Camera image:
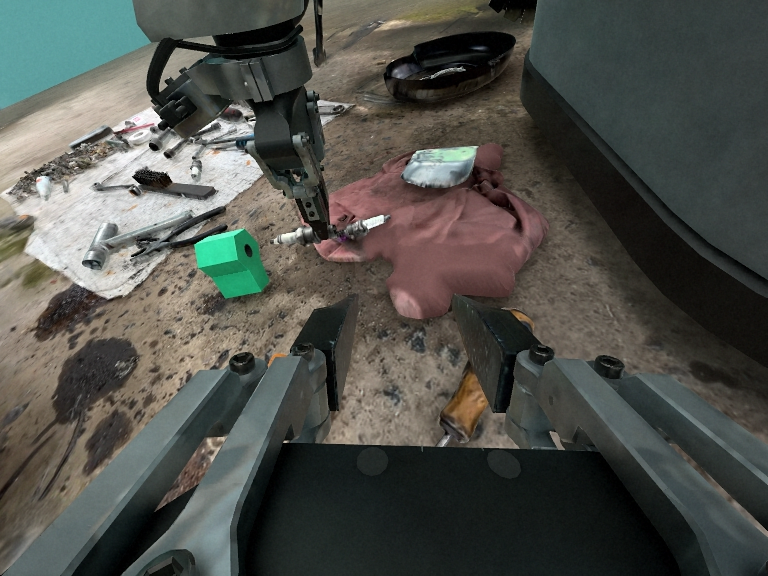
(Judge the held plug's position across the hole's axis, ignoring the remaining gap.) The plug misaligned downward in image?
No
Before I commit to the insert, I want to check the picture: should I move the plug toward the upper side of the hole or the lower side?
Move it toward the lower side in the picture.
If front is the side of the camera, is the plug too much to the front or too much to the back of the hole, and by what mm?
Too much to the front, 6.2 mm.
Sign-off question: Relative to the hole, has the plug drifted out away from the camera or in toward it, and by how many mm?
In toward the camera, 6.2 mm
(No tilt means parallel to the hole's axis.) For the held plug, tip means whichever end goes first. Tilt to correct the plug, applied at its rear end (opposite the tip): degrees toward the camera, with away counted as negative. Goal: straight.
-11°
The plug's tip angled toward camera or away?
away
